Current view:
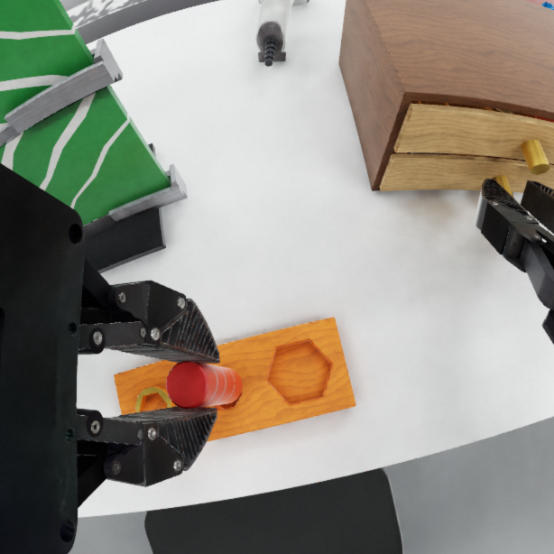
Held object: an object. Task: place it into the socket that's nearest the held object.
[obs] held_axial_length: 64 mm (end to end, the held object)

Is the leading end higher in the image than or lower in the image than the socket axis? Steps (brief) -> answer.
Leading end at (225, 385), socket at (223, 390)
Gap along the axis ≈ 16.5 mm
Pushed straight in, it lands at (230, 385)
Its miss has a component of 5.0 px up in the image
Scale that way ≈ 1.41 px/mm
Offset = 5.0 / 1.41 = 3.5 mm
Final answer: Higher
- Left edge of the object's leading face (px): (209, 385)
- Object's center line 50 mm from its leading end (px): (196, 385)
